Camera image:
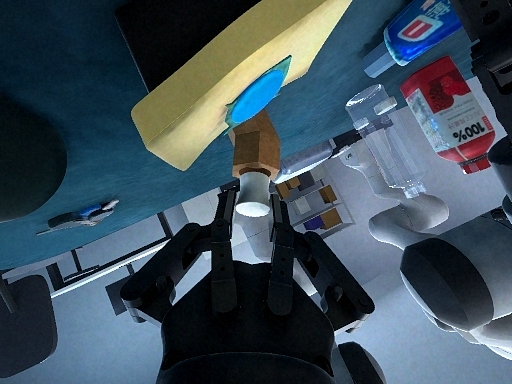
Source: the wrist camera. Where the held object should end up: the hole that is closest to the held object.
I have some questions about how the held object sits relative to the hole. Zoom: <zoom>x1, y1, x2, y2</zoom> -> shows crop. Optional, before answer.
<zoom>200, 120, 300, 220</zoom>
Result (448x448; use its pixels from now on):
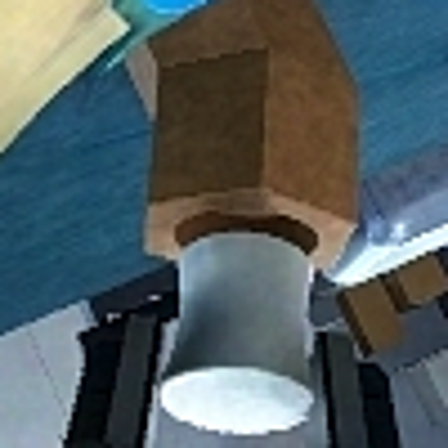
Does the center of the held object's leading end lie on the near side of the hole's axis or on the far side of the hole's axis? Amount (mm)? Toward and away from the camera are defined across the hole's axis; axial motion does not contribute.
Hard to tell from this view: somewhere between 14.0 mm to the near side and 3.0 mm to the near side. I'd look again from closer, or from another side.
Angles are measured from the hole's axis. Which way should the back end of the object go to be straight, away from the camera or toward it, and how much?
Away from the camera, 10.4 degrees.
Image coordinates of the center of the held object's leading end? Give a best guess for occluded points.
(245, 269)
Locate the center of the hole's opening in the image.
(246, 239)
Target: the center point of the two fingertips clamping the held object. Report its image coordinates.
(235, 380)
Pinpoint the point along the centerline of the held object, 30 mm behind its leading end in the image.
(237, 399)
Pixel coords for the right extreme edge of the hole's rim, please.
(318, 243)
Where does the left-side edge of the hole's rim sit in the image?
(173, 235)
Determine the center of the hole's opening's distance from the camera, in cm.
21.8 cm
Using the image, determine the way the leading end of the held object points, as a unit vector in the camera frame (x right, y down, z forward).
[0.05, -0.88, 0.48]
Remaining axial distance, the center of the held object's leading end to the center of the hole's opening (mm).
9.1 mm
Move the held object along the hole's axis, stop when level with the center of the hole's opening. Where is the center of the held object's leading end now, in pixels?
(247, 230)
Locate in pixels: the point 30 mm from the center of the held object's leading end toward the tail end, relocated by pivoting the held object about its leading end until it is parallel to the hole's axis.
(238, 408)
